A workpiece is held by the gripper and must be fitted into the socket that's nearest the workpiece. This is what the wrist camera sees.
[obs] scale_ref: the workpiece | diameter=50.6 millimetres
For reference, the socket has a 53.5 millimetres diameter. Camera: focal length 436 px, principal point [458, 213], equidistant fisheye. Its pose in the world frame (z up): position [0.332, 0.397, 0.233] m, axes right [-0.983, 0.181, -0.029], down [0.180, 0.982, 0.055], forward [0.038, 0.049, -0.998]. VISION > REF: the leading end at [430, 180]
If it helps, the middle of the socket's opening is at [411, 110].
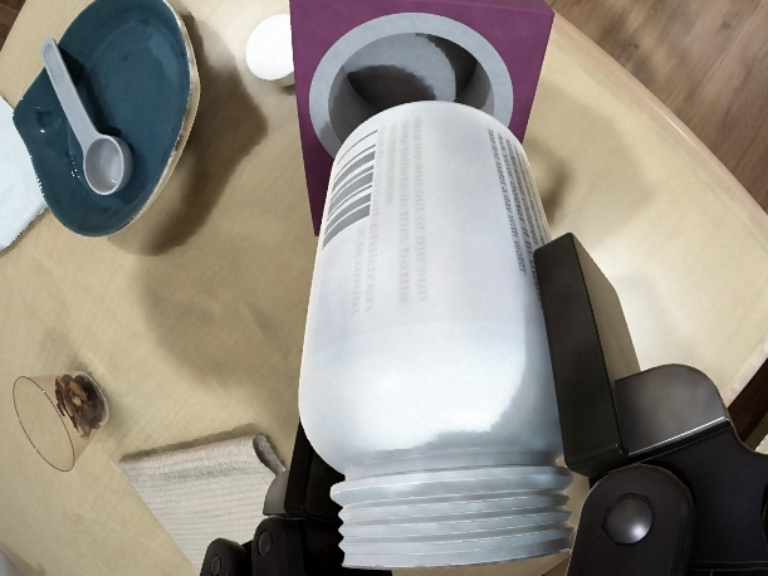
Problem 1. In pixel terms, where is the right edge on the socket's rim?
[494, 106]
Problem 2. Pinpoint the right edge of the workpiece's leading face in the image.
[524, 175]
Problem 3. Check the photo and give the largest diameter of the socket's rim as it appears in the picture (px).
166 px
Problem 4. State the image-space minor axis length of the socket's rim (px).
141 px
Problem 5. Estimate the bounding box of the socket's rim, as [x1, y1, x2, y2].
[328, 33, 494, 174]
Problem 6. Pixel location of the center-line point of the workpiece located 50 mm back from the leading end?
[442, 359]
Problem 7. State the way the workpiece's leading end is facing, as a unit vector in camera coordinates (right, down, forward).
[-0.08, -0.71, 0.69]
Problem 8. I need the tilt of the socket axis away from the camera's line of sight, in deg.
31 degrees
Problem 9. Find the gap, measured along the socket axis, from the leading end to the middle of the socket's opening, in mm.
34.7 mm
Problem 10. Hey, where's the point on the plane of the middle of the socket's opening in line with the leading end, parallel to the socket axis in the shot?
[424, 109]
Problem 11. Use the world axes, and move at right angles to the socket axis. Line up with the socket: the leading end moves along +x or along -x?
+x
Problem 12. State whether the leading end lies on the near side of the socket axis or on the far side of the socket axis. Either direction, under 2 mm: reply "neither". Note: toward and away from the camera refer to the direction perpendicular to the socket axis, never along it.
neither
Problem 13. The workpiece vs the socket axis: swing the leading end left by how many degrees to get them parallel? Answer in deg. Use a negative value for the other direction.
1
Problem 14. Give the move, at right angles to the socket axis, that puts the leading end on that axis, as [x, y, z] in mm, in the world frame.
[4.2, -0.6, 0.6]
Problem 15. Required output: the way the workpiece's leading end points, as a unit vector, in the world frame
[-0.02, -0.68, -0.73]
